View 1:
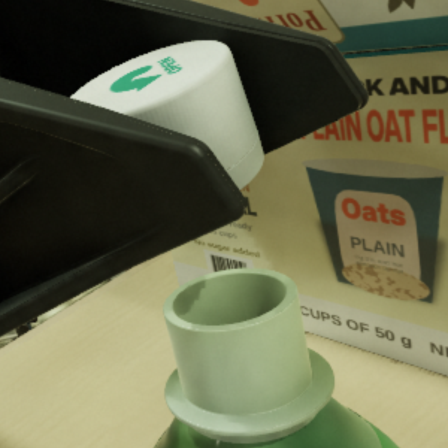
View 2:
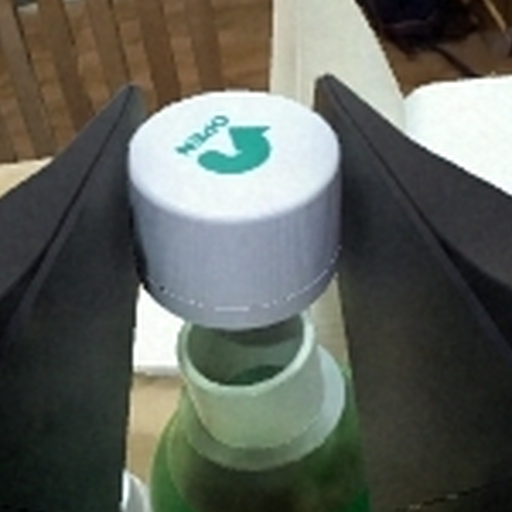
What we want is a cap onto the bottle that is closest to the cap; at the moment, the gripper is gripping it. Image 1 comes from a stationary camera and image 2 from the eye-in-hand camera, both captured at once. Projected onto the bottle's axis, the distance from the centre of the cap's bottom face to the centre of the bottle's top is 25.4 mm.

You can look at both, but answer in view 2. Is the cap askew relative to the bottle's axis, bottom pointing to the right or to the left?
left
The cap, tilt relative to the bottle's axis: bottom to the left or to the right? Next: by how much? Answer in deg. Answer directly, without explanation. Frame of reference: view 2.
9.0° left
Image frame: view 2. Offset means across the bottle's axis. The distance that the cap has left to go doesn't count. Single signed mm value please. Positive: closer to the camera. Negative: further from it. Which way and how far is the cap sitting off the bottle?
3.9
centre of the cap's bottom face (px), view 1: [176, 180]
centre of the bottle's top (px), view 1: [227, 296]
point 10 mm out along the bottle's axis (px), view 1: [217, 250]
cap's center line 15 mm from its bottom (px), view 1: [151, 106]
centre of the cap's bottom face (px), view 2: [236, 253]
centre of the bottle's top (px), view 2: [244, 337]
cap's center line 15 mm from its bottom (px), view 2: [234, 177]
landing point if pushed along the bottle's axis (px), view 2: [261, 350]
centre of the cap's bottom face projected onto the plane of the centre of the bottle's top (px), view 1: [203, 300]
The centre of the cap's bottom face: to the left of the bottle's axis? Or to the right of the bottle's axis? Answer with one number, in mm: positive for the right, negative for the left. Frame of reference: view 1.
-4.5
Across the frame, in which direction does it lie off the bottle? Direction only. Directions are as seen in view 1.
left
